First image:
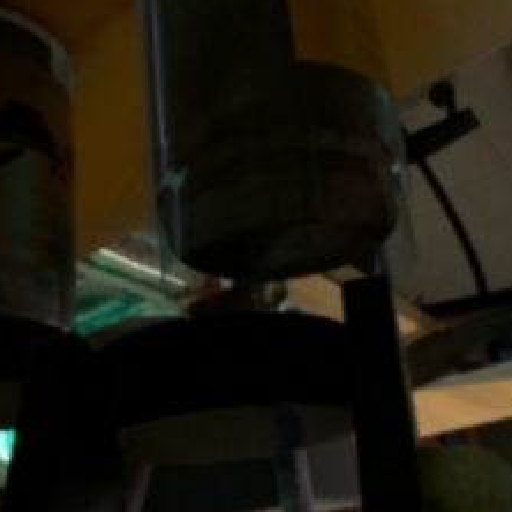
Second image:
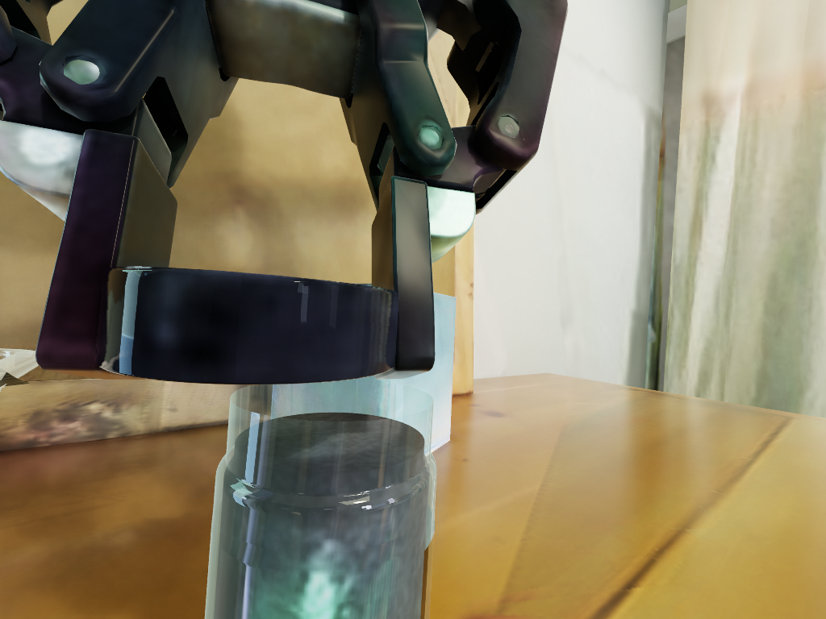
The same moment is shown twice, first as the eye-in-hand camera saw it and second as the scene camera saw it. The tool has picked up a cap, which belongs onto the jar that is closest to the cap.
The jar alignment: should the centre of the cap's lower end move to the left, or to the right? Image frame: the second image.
right
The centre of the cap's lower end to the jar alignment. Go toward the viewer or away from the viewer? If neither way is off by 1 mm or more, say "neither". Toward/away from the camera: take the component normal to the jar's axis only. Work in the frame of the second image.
away
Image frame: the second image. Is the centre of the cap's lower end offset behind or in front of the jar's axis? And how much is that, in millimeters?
8.4 mm in front
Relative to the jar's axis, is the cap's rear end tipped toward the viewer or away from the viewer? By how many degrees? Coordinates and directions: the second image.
1° toward
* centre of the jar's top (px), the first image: [283, 233]
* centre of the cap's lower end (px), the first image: [227, 359]
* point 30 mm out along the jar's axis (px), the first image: [308, 419]
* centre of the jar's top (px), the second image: [334, 435]
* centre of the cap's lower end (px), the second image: [265, 359]
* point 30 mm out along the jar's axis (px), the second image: [344, 288]
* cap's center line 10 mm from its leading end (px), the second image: [269, 301]
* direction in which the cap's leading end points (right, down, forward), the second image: [-0.06, 1.00, -0.01]
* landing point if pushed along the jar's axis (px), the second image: [259, 453]
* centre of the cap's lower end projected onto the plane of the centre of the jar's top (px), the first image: [218, 270]
